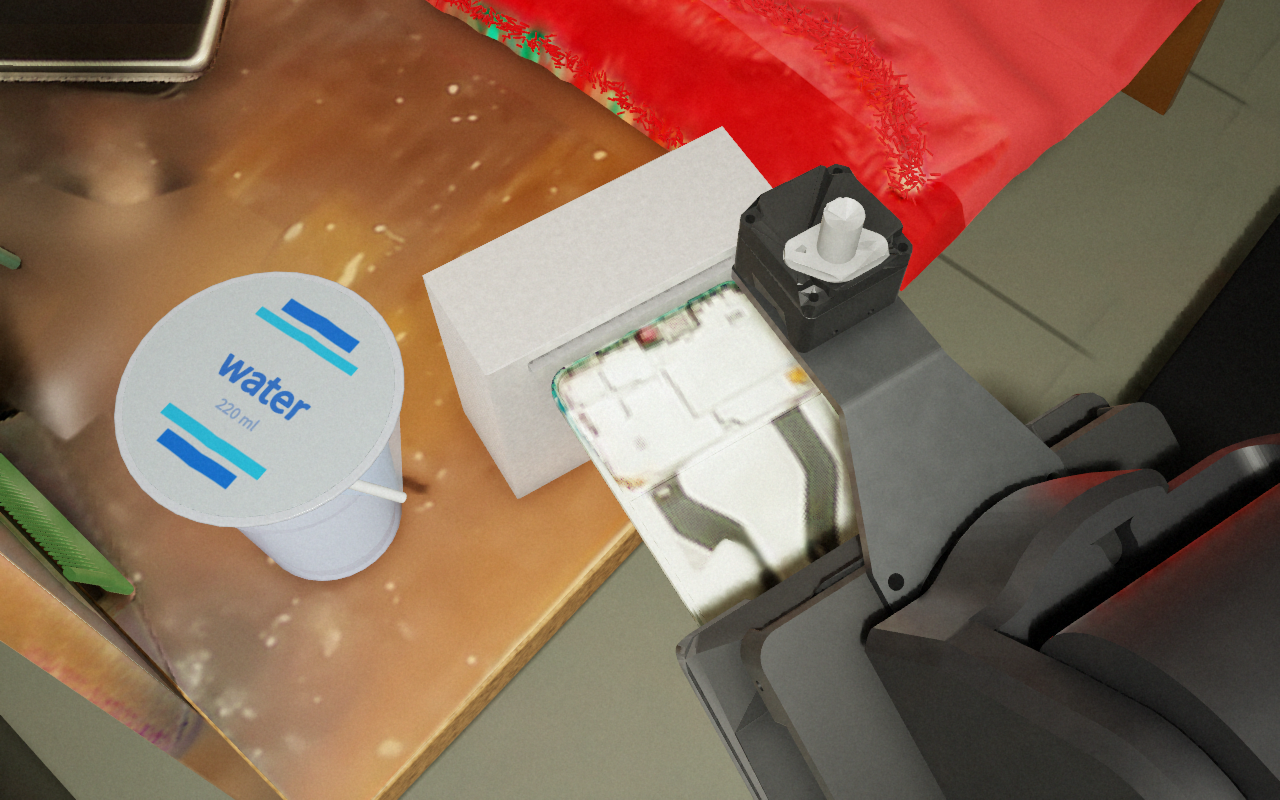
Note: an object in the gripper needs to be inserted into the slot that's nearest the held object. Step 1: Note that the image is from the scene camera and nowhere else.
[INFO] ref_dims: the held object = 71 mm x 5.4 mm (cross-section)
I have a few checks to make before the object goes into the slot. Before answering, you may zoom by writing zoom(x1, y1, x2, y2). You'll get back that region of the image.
zoom(390, 200, 880, 690)
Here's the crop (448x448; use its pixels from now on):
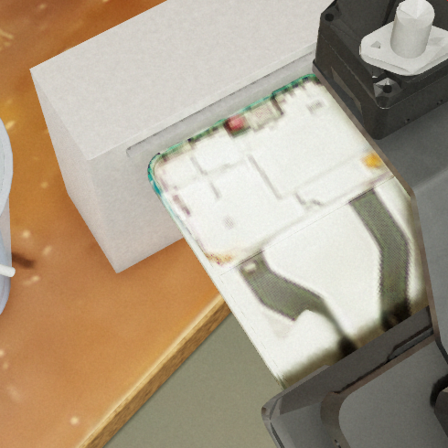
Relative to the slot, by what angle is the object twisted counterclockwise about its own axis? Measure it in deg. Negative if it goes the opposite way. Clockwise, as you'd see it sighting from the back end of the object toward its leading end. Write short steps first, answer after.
Across its leading end, its midline runs from [148, 160] to [312, 73]
Matched to the slot, that would run from [148, 161] to [312, 72]
So it's rolled about 1° clockwise
So: -1
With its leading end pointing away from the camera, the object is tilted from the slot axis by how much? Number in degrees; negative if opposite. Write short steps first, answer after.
If it were straight, the object would be seen about 63° from end-on
It's seen about 67° from end-on
Its back end leans 67 - 63 = 4° away from the camera, so its leading end points toward the camera
So: -4
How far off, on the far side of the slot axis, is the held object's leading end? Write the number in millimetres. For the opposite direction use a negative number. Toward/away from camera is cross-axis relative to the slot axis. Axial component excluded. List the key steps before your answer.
Leading end at [231, 116], slot at [223, 102]
Gap along the axis ≈ 1.0 mm
Pushed straight in, it lands at [230, 113]
Its miss has a component of 12.5 px away from the camera
Scale that way ≈ 1.39 px/mm
Offset = 12.5 / 1.39 = 9.0 mm
So: 9.0
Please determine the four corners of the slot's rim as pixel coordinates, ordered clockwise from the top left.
[125, 148], [317, 47], [317, 59], [127, 159]
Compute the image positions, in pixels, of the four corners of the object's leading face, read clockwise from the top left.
[147, 157], [312, 69], [311, 77], [148, 164]
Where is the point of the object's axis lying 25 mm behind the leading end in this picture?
[272, 174]
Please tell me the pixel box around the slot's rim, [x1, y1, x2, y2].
[125, 47, 317, 159]
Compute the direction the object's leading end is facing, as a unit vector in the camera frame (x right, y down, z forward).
[-0.52, -0.78, 0.35]
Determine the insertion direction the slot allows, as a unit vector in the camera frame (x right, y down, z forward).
[-0.52, -0.75, 0.41]
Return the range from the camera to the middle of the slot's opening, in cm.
39.4 cm
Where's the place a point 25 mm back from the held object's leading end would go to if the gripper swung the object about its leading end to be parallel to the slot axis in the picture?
[271, 172]
